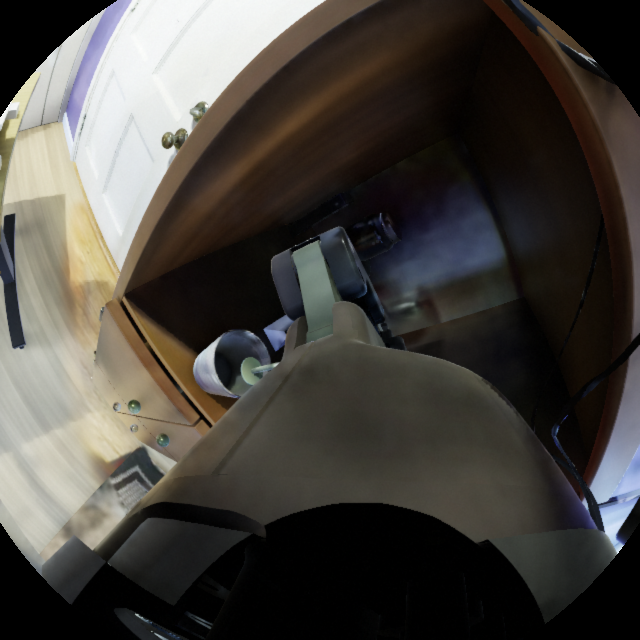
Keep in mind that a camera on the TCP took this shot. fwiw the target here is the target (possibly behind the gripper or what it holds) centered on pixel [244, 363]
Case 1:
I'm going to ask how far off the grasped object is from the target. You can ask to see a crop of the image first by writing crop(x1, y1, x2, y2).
crop(160, 280, 320, 440)
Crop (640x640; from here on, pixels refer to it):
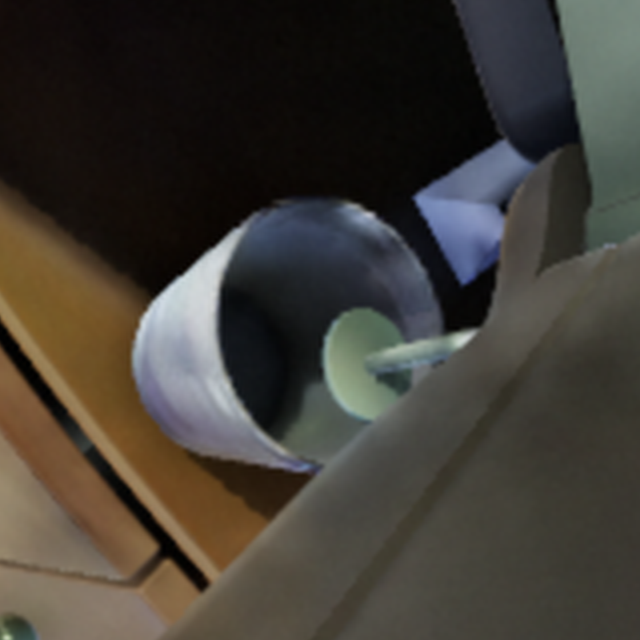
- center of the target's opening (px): (337, 332)
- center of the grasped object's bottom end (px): (365, 365)
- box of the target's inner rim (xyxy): [219, 201, 441, 465]
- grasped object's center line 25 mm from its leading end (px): (442, 348)
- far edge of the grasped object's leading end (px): (404, 354)
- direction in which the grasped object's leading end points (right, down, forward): [-0.82, 0.27, 0.50]
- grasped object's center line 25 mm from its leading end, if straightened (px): (432, 349)
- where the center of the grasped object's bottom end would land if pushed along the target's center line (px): (342, 371)
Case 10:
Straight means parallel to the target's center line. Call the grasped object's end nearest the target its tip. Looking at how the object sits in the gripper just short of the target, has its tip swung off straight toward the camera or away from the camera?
Its tip has swung 6.3° toward the camera.
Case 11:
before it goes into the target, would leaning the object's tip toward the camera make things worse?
yes
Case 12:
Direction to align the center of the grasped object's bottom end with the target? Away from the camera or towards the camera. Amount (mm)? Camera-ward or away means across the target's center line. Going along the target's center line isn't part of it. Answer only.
away, 2 mm
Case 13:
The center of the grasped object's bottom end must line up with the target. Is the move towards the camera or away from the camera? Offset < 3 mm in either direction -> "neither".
neither
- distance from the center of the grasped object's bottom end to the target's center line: 9 mm
